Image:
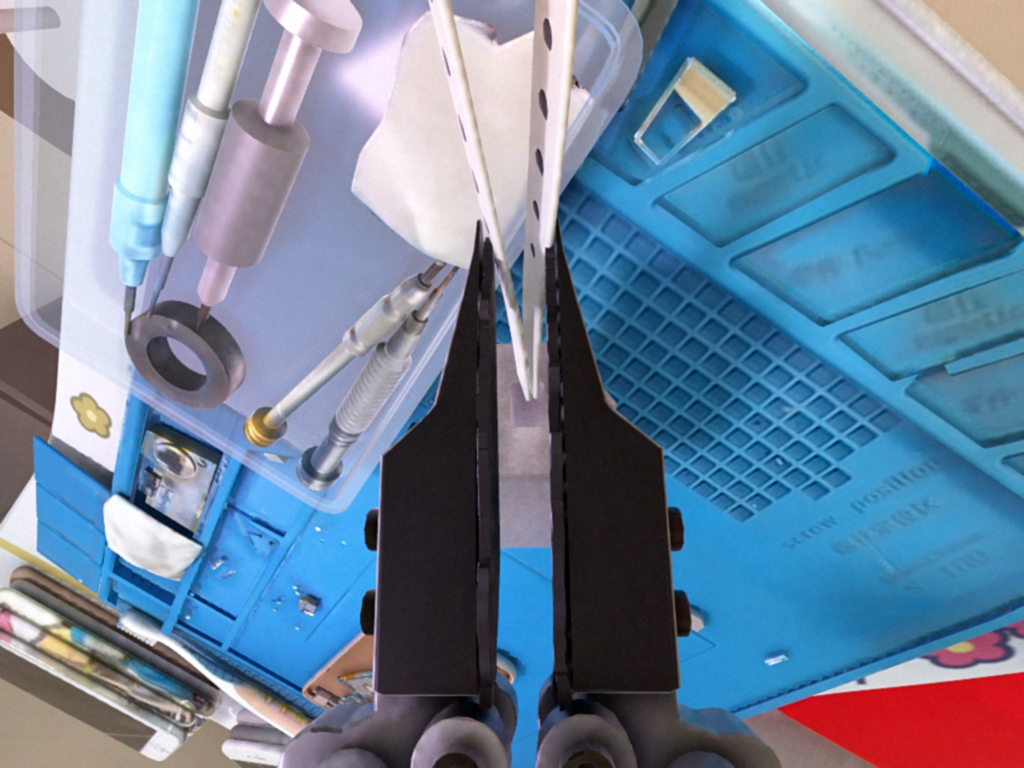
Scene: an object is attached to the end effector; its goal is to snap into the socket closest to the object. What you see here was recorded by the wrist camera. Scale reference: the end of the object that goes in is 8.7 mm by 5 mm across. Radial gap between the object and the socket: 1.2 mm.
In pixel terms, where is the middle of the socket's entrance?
(527,404)
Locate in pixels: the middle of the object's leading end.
(528,384)
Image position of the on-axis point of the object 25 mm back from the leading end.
(523,317)
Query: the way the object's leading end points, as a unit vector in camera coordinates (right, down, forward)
[0.06, 0.47, 0.88]
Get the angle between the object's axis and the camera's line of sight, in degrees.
28
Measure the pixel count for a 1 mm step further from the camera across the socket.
4.0
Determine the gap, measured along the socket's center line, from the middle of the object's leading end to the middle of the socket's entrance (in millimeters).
2.7
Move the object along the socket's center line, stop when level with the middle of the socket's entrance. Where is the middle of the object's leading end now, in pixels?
(528,391)
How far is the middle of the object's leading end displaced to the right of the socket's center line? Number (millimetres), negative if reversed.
+0.5
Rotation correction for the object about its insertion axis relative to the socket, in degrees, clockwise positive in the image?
+16
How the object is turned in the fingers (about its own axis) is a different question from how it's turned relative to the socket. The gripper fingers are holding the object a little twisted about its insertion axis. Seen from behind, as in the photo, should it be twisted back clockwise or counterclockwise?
Clockwise
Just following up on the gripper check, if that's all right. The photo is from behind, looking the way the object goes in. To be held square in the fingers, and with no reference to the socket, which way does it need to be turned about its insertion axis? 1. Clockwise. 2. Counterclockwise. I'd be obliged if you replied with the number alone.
1
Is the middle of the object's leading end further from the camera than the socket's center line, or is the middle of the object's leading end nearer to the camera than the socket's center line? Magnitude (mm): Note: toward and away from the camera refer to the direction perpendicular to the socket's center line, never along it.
3.2 mm further
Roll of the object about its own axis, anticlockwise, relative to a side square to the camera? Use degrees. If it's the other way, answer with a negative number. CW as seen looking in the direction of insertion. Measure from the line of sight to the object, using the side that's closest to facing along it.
+13
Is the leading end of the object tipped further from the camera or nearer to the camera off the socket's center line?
Further
